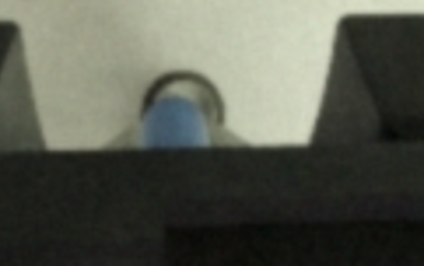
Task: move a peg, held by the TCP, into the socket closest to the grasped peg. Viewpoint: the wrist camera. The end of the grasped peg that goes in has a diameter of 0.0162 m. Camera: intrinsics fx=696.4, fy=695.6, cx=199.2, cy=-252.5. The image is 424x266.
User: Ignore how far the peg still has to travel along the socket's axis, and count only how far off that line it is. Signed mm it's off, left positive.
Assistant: 2.6 mm
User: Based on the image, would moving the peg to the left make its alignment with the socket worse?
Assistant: Yes
